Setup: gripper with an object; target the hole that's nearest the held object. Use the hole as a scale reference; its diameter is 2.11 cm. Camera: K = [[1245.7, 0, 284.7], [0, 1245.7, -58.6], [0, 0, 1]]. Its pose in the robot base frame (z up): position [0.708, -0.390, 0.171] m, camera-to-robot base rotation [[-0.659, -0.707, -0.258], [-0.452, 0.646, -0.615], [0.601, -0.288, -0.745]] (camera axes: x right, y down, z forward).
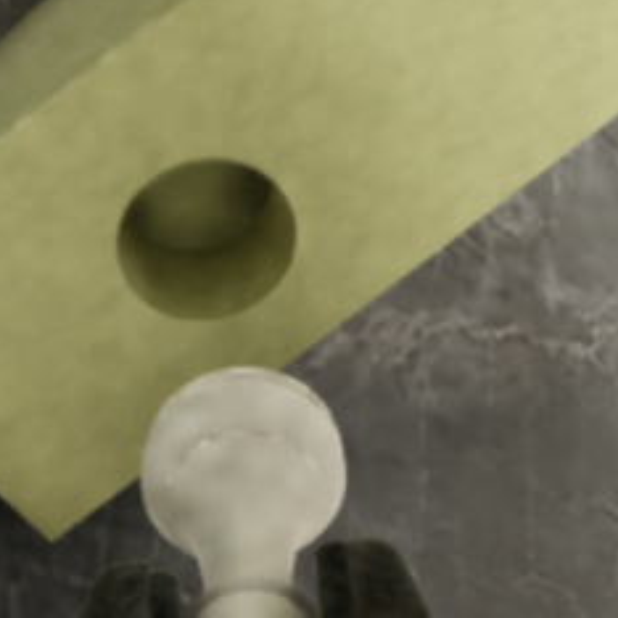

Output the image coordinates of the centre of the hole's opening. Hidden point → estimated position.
(207, 241)
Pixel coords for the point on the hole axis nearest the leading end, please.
(241, 427)
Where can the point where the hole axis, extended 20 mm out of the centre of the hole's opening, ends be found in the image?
(225, 339)
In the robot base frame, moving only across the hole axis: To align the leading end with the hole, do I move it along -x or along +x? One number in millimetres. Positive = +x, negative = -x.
1.6
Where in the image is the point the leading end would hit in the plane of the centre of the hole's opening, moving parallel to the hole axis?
(208, 256)
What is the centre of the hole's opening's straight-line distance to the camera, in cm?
15.0 cm
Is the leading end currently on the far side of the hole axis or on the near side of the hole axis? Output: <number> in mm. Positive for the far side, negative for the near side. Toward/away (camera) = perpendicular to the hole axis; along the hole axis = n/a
2.0
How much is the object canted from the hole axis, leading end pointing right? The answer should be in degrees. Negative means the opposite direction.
5
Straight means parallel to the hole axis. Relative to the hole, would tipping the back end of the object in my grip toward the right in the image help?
Yes
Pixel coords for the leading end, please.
(242, 446)
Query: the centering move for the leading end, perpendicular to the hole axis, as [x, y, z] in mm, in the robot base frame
[1.6, -0.9, 0.9]
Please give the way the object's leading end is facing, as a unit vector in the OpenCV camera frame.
[-0.06, -0.28, 0.96]
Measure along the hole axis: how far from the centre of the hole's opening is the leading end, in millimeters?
34.0 mm
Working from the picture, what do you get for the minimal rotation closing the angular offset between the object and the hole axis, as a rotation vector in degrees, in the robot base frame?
[4, -2, 3]
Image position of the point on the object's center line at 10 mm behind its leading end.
(245, 525)
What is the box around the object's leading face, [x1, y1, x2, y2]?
[145, 361, 339, 527]
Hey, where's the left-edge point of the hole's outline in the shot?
(117, 260)
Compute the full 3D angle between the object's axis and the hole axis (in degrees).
6
